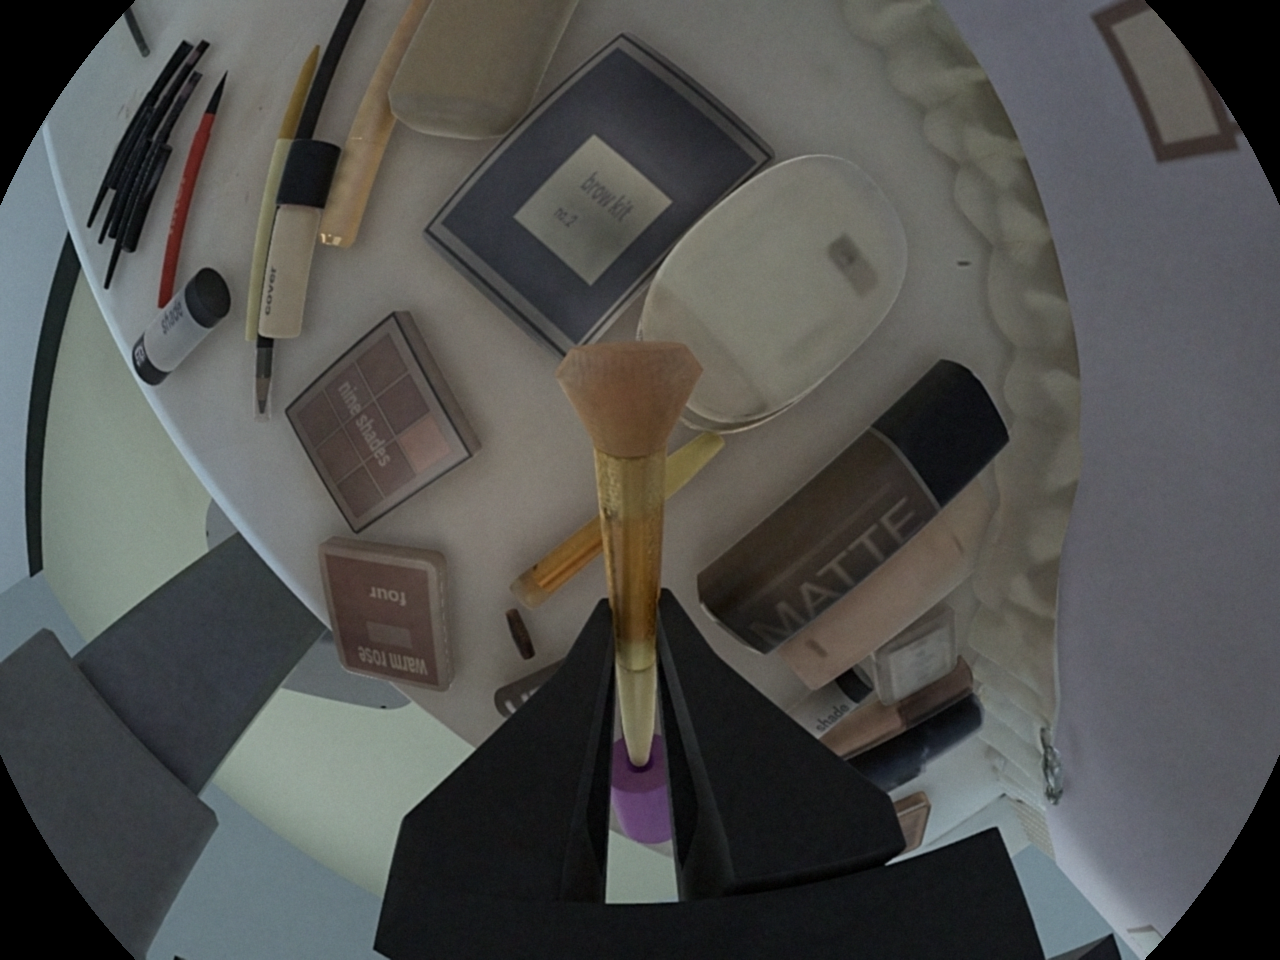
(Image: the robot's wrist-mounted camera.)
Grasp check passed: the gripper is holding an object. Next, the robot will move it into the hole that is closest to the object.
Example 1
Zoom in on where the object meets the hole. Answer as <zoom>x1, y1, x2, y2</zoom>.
<zoom>580, 690, 690, 800</zoom>
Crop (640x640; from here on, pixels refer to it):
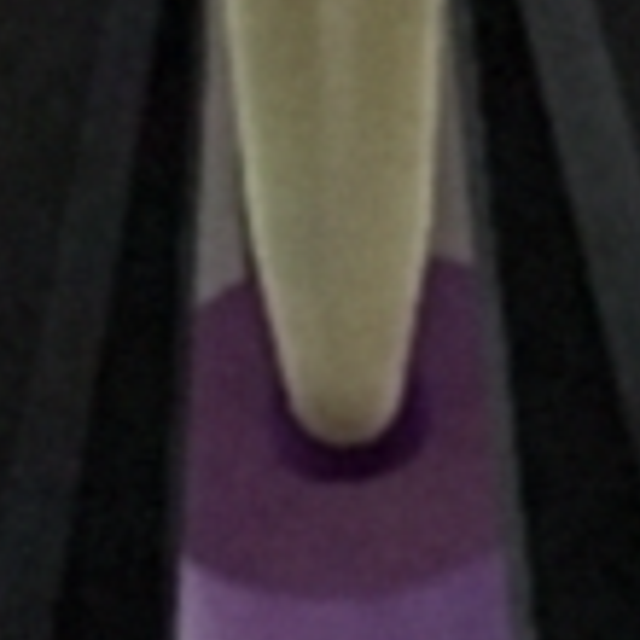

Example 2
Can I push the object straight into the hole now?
No. Tilt the object's tail end 3° left and 19° away from the camera, pivoting on its leading end. Then guide it straight in.
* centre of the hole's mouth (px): (349,415)
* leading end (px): (345,401)
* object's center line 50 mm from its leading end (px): (320,85)
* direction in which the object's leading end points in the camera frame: [0.03, 0.80, 0.59]
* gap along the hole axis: 0.0018 m
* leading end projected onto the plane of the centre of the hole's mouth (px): (349,416)
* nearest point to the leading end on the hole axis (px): (345,399)
